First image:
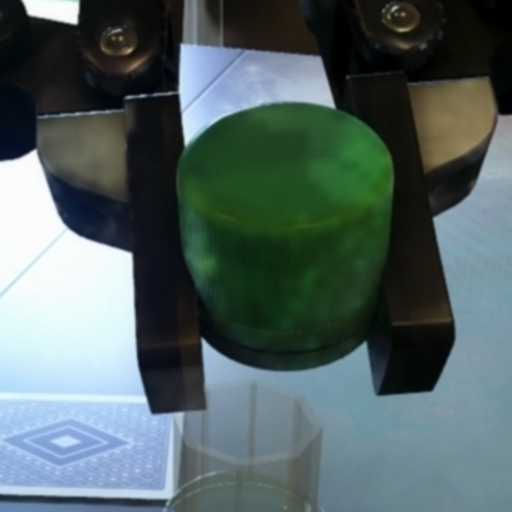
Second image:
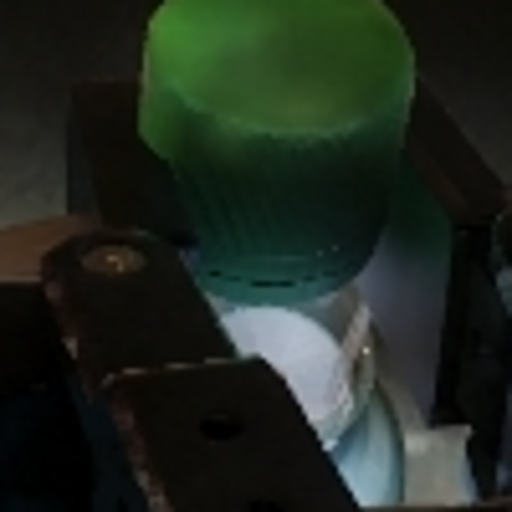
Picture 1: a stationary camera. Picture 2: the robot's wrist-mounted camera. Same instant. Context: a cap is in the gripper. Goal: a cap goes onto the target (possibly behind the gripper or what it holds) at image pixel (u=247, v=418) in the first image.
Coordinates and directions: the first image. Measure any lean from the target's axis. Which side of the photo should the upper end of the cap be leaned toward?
The right.
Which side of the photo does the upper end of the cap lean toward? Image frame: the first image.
The left.
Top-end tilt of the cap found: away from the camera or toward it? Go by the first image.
The top end is tilted 17° toward the camera.
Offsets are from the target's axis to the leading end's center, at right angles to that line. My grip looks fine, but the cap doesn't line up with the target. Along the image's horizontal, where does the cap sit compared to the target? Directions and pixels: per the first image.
To the right of it.
